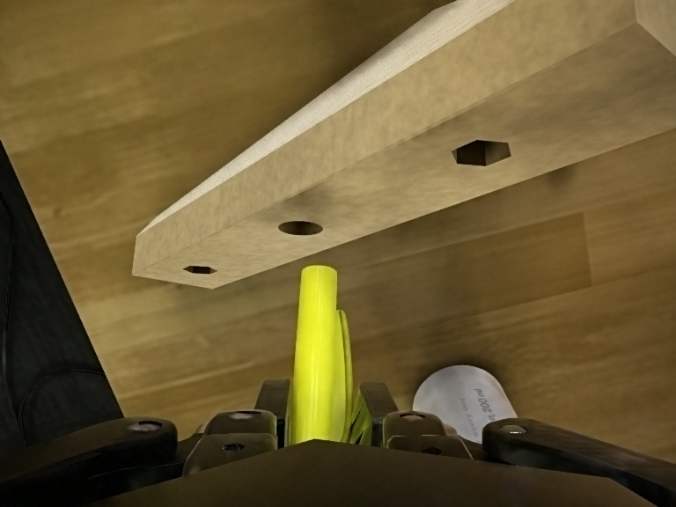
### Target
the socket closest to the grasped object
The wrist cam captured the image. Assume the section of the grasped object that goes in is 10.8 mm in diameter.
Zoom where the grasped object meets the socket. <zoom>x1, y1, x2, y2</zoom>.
<zoom>200, 180, 430, 410</zoom>
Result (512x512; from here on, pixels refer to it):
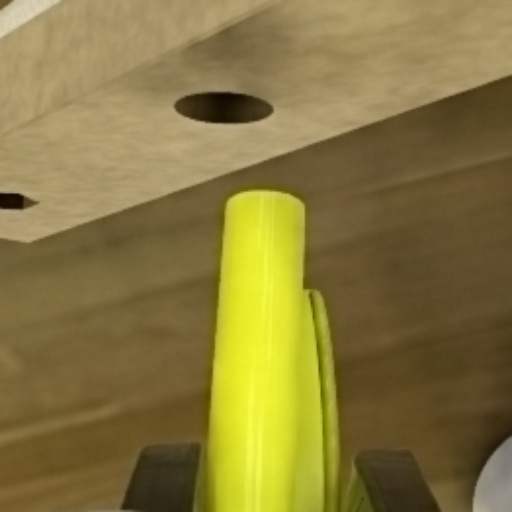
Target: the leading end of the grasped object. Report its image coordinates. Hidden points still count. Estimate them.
[265, 205]
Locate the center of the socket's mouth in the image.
[223, 108]
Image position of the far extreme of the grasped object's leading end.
[264, 221]
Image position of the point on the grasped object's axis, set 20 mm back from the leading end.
[259, 348]
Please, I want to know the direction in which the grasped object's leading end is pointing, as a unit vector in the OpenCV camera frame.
[0.03, -0.90, 0.43]
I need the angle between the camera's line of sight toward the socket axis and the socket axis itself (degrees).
71
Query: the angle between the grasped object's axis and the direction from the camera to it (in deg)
66
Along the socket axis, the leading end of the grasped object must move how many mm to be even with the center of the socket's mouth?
15.0 mm
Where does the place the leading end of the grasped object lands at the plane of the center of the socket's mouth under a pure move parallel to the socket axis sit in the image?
[268, 100]
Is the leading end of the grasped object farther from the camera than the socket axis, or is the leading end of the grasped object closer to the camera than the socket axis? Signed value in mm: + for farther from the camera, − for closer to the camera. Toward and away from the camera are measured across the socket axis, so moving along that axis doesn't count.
-4.3
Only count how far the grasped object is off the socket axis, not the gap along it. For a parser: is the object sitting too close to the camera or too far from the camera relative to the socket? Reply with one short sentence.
It is too close to the camera.
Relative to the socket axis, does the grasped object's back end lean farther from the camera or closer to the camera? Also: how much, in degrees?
9° closer
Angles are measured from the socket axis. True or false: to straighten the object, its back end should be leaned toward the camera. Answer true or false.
false
